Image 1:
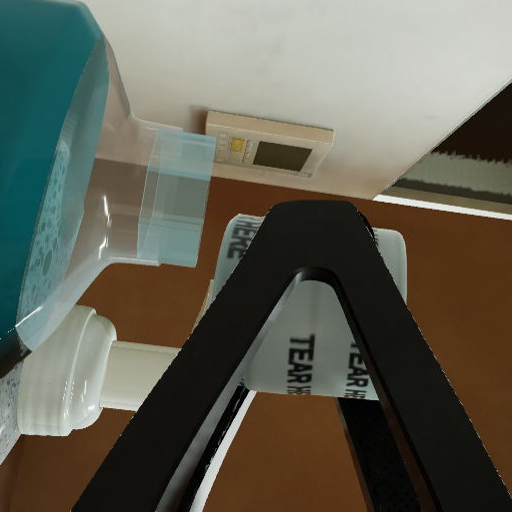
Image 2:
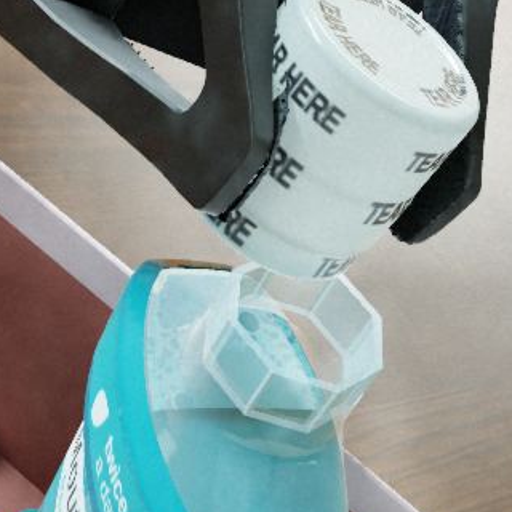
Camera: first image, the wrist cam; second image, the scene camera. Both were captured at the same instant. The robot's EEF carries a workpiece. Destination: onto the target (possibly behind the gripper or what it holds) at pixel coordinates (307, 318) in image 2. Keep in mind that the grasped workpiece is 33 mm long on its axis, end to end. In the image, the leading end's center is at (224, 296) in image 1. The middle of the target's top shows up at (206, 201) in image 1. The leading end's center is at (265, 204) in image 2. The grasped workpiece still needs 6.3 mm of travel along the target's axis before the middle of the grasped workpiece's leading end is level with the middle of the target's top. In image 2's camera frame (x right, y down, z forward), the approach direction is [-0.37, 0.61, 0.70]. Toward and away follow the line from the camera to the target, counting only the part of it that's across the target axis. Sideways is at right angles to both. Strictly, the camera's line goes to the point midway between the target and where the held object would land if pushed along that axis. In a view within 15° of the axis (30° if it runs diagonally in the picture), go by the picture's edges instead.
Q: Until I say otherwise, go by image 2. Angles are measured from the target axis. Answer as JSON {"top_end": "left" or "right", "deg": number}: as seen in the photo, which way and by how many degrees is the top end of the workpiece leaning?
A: {"top_end": "right", "deg": 7}
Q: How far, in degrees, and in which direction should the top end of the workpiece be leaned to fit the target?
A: 7° to the left
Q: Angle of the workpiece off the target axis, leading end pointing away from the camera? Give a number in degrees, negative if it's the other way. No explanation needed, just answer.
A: -8
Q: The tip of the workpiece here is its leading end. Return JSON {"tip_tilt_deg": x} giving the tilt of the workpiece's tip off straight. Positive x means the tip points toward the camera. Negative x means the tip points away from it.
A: {"tip_tilt_deg": 8}
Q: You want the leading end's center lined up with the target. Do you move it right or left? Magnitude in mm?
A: right, 14.4 mm
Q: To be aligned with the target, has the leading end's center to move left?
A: no
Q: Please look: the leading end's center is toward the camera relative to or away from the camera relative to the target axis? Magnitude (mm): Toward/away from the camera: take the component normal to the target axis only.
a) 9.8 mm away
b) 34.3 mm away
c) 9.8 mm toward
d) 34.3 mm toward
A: a
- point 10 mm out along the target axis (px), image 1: (256, 209)
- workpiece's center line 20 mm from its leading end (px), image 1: (329, 307)
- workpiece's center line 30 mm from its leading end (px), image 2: (382, 57)
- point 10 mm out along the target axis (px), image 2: (335, 275)
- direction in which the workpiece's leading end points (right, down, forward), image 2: [-0.52, 0.62, 0.59]
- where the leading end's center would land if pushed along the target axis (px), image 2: (249, 231)
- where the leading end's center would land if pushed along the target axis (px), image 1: (191, 292)
